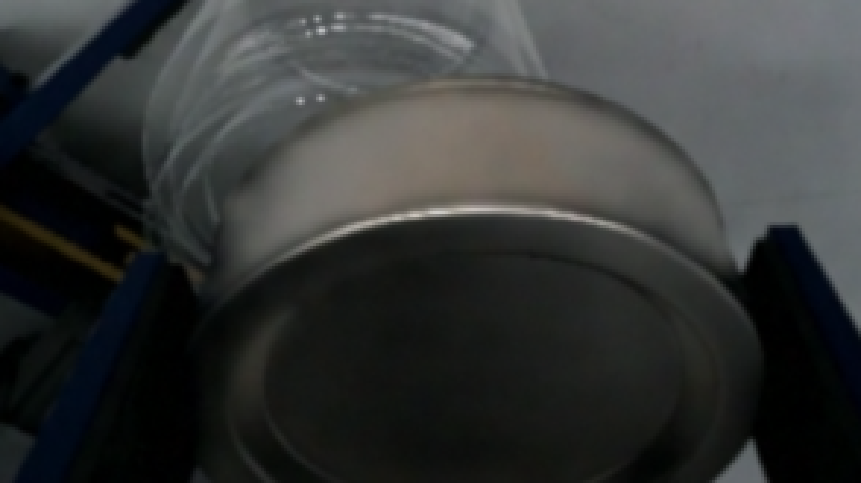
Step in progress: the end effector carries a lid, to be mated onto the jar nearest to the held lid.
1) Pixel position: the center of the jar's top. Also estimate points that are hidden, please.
(352,259)
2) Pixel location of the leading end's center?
(473,282)
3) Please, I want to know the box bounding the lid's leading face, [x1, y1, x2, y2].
[216, 71, 724, 428]
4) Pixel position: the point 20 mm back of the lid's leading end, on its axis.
(476,420)
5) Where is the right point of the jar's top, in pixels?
(549,248)
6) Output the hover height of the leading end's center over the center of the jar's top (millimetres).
6.4 mm
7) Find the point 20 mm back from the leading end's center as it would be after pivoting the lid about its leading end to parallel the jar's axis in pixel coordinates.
(489,416)
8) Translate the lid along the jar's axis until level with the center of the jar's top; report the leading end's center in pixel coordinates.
(469,249)
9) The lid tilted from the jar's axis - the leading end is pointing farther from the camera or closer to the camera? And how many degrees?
closer, 2.1°
